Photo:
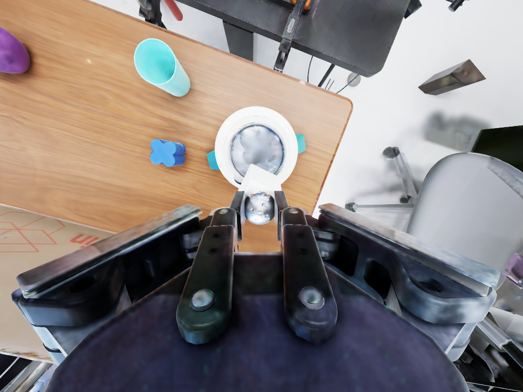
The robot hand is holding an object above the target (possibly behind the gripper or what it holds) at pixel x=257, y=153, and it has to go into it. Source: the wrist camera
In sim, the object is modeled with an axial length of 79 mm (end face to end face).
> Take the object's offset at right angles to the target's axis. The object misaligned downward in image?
Yes
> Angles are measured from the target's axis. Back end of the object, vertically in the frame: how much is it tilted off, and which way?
7°, down
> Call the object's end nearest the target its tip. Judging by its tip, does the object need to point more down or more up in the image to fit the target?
down
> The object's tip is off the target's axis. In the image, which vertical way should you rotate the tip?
Down
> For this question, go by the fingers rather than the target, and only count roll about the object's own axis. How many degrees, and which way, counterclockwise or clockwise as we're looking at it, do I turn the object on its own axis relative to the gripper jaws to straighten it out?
26 degrees counterclockwise
